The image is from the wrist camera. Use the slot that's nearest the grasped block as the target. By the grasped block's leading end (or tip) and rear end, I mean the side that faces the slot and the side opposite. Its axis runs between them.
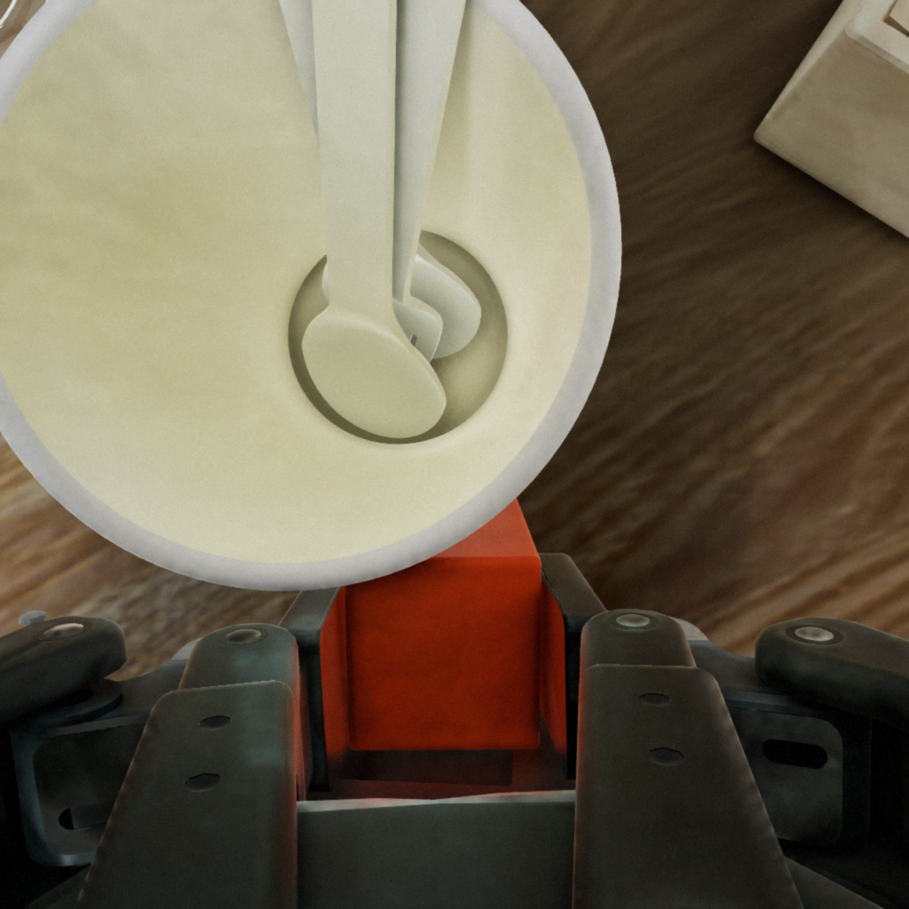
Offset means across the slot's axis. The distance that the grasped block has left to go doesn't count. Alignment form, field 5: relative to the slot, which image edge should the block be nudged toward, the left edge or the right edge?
Left edge
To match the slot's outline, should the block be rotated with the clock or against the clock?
with
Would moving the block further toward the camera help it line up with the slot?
Yes
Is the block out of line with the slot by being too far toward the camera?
No
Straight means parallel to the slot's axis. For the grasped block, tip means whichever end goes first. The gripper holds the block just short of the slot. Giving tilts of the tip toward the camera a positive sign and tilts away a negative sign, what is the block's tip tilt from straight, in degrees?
-5°
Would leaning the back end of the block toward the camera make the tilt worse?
Yes
